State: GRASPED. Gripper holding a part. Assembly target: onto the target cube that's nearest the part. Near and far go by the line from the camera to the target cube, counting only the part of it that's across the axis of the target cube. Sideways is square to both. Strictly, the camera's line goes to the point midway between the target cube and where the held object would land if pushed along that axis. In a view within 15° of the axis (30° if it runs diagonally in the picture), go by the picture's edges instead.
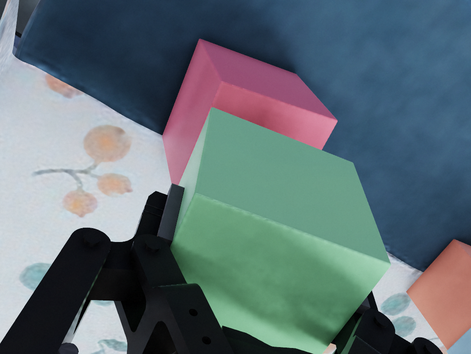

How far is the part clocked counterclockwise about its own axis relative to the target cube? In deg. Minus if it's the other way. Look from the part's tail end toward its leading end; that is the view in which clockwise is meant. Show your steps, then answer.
Across its leading end, its midline runs from (184, 170) to (317, 220)
Matched to the target cube, that would run from (184, 169) to (317, 220)
So it's rolled about 1° counterclockwise
So: 1
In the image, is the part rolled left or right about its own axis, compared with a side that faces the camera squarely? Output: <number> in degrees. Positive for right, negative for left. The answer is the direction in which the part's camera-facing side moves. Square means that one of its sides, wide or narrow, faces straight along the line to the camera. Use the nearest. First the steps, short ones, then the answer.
Across its leading end, its midline runs from (184, 170) to (317, 220)
Square to the camera, that would run from (180, 195) to (325, 196)
So it's rolled about 24° right
So: 24
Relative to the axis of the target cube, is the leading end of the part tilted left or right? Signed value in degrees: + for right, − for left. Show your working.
Leading end at (252, 195)
50 mm back along its center line: (252, 266)
If it were straight, that would be at (284, 267)
The difference has a component of 27.7 px left
At about 2.54 px/mm, that's 27.7 / 2.54 = 10.9 mm
Its tail end leans asin(10.9 / 50) = 13° that way, so its leading end points right
So: 13
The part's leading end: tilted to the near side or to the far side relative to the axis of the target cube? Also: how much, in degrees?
Far side, 8°
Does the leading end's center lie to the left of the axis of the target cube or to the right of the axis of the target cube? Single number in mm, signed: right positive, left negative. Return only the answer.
-9.3
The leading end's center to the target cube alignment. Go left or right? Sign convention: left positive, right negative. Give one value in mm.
-9.3
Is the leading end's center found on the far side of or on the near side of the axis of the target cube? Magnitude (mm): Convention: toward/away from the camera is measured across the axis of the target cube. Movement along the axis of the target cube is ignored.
Near side, 4.8 mm
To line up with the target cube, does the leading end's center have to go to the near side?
No
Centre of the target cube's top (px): (255, 158)
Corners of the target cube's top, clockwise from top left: (221, 80), (339, 120), (282, 221), (172, 196)
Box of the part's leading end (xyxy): [160, 105, 353, 269]
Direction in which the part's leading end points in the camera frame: [0.03, -0.51, 0.86]
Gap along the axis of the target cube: 34.6 mm
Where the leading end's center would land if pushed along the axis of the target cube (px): (236, 159)
